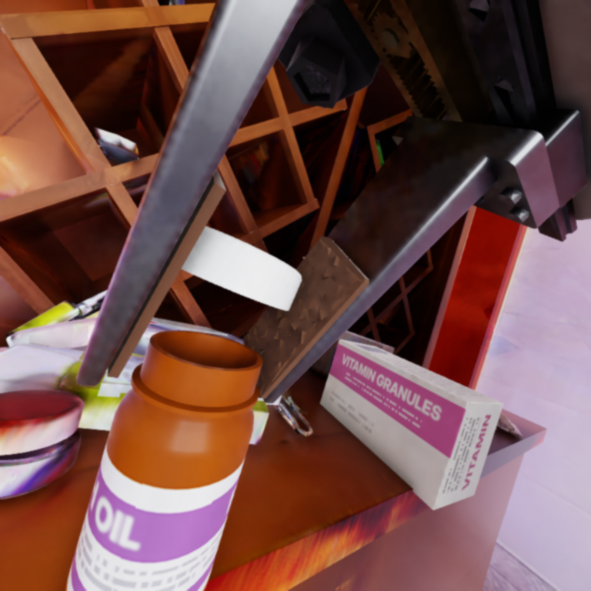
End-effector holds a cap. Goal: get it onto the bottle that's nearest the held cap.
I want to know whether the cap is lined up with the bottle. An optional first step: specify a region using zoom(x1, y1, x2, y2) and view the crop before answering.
zoom(80, 210, 300, 430)
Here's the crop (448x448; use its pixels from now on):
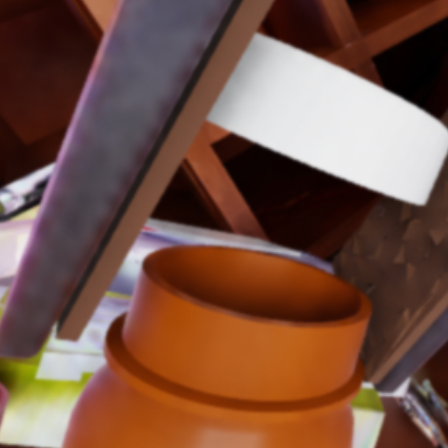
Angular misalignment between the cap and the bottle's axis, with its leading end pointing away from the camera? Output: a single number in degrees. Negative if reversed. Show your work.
If it were straight, the cap would be seen about 87° from end-on
It's seen about 87° from end-on
Its upper end leans 87 - 87 = 0°
Final answer: 0
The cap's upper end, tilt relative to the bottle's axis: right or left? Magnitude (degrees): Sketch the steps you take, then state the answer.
Leading end at (304, 153)
10 mm back along its center line: (332, 87)
If it were straight, that would be at (324, 84)
The difference has a component of 8.8 px right
At about 7.36 px/mm, that's 8.8 / 7.36 = 1.2 mm
Its upper end leans asin(1.2 / 10) = 7° that way, so its leading end points left
Final answer: 7° right
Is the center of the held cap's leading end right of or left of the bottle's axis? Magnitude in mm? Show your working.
Leading end at (304, 153), bottle at (265, 280)
Gap along the axis ≈ 18.7 mm
Pushed straight on, it lands at (266, 280)
Its miss has a component of 1.2 px right
Scale that way ≈ 7.36 px/mm
Offset = 1.2 / 7.36 = 0.2 mm
Final answer: 0.2 mm right
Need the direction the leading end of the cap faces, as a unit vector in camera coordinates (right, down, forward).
[-0.40, 0.92, -0.01]
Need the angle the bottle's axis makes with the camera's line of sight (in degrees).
73
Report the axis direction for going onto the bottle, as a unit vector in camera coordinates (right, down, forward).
[-0.29, 0.96, 0.02]
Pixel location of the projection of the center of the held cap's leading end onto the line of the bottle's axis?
(302, 152)
